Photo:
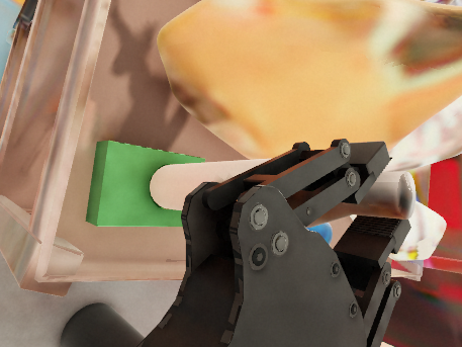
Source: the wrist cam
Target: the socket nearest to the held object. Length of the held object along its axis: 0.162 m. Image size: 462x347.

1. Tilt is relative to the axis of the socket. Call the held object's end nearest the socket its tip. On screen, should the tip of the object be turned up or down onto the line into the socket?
up
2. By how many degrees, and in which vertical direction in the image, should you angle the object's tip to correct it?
3° up
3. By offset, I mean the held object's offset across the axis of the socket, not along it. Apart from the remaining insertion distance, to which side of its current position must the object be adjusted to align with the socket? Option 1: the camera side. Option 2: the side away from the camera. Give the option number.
2
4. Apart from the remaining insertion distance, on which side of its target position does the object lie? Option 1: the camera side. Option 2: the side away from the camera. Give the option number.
1
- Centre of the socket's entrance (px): (170,186)
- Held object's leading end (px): (168,186)
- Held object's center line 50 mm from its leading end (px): (210,188)
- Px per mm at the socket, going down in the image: 1.3
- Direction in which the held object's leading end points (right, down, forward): [-0.63, 0.05, 0.77]
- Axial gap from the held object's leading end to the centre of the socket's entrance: 0.25 cm
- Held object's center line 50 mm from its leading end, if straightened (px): (210,192)
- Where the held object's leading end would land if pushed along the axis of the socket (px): (166,186)
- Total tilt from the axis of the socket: 3°
